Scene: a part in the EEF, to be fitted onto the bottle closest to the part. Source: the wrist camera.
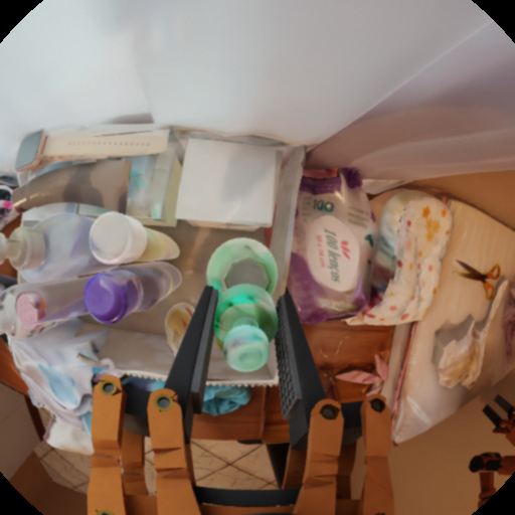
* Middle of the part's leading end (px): (245, 310)
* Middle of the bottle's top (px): (248, 280)
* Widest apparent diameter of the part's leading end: 59 px
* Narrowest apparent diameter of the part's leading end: 51 px
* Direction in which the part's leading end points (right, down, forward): [-0.05, -0.25, 0.97]
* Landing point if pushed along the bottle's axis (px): (244, 308)
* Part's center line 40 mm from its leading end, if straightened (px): (256, 334)
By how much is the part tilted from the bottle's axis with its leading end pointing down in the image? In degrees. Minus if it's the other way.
-14
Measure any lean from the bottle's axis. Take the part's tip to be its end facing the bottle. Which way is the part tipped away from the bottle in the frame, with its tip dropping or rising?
rising
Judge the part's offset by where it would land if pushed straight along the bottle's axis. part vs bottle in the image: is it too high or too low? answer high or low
low
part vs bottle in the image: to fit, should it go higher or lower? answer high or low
high
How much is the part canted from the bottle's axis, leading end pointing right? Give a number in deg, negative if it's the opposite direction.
6
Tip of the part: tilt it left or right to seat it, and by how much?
Left by 6°
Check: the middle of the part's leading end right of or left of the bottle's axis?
Left
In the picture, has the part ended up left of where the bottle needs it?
Yes
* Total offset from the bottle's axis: 16.6 mm
